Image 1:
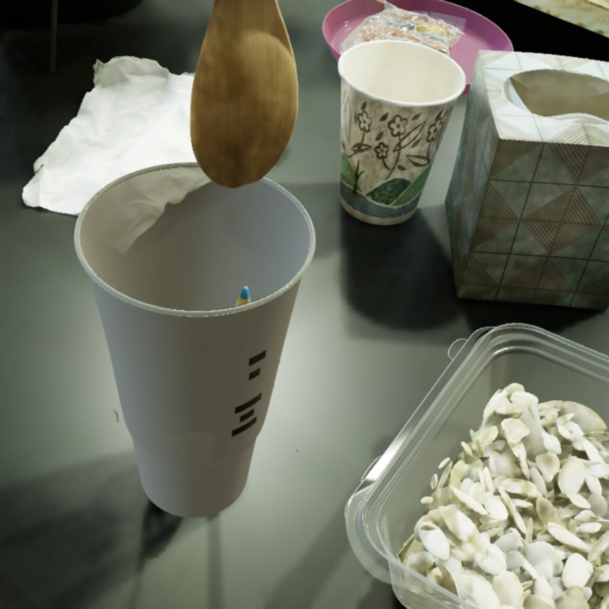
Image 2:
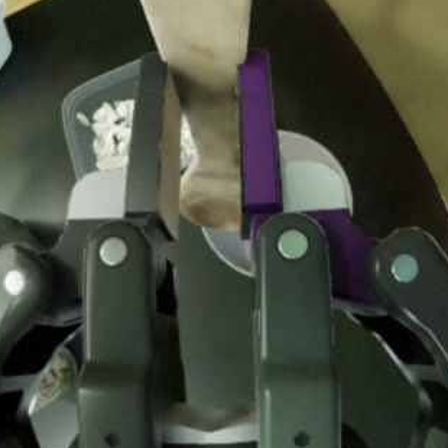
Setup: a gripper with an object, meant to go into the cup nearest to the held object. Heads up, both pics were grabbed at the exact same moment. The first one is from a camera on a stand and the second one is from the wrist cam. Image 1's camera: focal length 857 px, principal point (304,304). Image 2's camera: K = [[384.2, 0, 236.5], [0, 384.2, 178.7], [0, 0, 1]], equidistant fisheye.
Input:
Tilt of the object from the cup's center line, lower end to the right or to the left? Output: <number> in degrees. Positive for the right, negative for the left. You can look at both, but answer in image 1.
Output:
+4
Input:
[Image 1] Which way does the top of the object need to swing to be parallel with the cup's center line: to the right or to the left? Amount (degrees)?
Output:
Right, 4°
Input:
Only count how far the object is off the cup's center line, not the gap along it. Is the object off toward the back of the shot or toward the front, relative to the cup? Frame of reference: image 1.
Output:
Toward the back
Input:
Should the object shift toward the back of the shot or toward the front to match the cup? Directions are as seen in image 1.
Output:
Toward the front
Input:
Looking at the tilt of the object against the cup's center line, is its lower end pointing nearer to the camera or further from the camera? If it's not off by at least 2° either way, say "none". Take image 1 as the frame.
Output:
none
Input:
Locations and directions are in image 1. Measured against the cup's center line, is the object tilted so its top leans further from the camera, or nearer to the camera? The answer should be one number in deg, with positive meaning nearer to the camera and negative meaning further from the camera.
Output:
+2
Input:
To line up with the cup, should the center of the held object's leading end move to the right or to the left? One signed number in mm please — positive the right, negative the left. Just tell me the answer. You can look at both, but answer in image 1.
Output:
-19.2
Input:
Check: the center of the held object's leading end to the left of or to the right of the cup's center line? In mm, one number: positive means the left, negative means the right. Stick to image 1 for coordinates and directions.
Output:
-19.2
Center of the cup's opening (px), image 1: (196,229)
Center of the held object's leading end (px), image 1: (243,183)
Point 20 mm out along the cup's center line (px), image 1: (197,190)
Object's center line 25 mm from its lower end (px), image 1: (242,135)
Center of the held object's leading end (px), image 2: (224,225)
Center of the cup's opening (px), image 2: (275,201)
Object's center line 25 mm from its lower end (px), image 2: (222,216)
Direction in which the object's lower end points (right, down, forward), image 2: [0.00, 0.31, 0.95]
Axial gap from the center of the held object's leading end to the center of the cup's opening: 2.9 mm
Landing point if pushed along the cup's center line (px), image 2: (224,226)
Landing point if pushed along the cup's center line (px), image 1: (243,188)
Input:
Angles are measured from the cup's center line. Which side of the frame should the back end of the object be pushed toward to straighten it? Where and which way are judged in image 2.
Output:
Left
